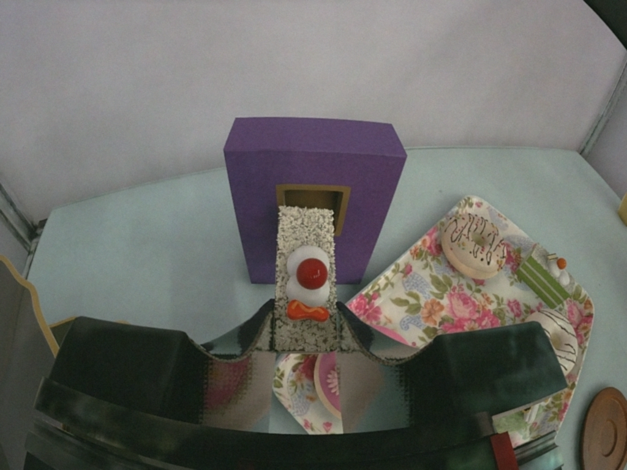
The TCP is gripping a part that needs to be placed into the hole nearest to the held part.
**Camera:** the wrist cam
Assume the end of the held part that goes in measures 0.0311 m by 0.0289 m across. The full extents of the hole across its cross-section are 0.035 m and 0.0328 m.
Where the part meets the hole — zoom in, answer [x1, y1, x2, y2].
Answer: [120, 170, 380, 430]
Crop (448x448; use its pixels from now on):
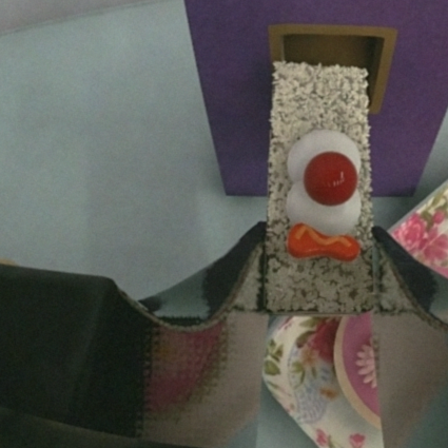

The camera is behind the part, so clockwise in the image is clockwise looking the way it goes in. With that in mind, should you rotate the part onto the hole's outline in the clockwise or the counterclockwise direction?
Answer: Rotate it in the counterclockwise direction.

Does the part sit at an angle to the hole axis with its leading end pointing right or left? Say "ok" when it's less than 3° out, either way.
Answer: ok

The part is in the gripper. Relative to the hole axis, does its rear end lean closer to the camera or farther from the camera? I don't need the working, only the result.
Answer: Farther

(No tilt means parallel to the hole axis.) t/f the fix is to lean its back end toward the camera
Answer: true

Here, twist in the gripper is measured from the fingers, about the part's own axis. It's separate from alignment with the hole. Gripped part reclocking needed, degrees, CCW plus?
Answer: +6°

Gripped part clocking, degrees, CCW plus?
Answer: -6°

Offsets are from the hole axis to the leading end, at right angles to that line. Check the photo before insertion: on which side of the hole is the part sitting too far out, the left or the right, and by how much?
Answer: The left, 5 mm

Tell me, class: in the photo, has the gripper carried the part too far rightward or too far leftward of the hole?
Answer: It has carried it too far leftward.
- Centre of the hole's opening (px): (329, 73)
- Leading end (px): (315, 86)
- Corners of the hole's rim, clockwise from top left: (280, 33), (385, 35), (371, 106), (282, 105)
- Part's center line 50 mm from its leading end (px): (315, 238)
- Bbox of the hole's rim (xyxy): [280, 33, 385, 106]
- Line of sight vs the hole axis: 47°
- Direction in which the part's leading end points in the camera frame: [-0.01, -0.89, 0.45]
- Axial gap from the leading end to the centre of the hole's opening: 6 mm
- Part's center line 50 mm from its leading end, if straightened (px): (317, 226)
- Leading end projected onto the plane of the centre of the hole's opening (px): (315, 73)
